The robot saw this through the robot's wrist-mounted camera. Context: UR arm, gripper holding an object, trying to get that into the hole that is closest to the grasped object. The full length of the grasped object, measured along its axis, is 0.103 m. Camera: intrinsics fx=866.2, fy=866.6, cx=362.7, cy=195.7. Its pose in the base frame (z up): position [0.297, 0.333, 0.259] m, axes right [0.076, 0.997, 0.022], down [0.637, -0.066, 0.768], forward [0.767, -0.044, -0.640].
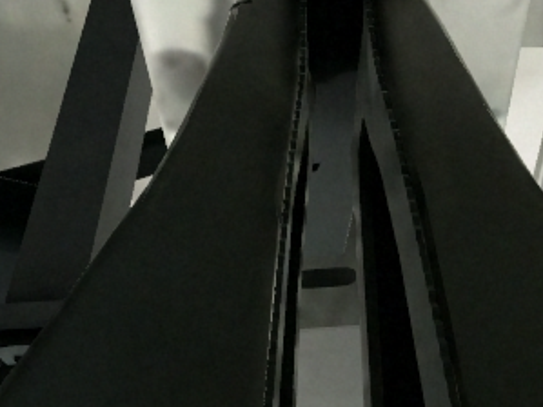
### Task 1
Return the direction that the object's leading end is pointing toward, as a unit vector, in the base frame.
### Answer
[0.98, -0.13, -0.16]
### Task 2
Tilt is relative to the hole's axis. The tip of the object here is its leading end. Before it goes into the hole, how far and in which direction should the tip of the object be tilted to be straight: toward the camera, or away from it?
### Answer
11° toward the camera
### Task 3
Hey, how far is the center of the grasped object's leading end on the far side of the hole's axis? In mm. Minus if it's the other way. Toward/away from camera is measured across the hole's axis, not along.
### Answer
-0.2
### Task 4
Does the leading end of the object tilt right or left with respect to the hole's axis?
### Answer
left
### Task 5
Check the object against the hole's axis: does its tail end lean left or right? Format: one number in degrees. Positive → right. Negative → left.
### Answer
+6
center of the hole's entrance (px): [324, 277]
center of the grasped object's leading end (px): [320, 250]
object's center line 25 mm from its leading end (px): [324, 157]
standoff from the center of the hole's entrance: 7.4 mm
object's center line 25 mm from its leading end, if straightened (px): [297, 131]
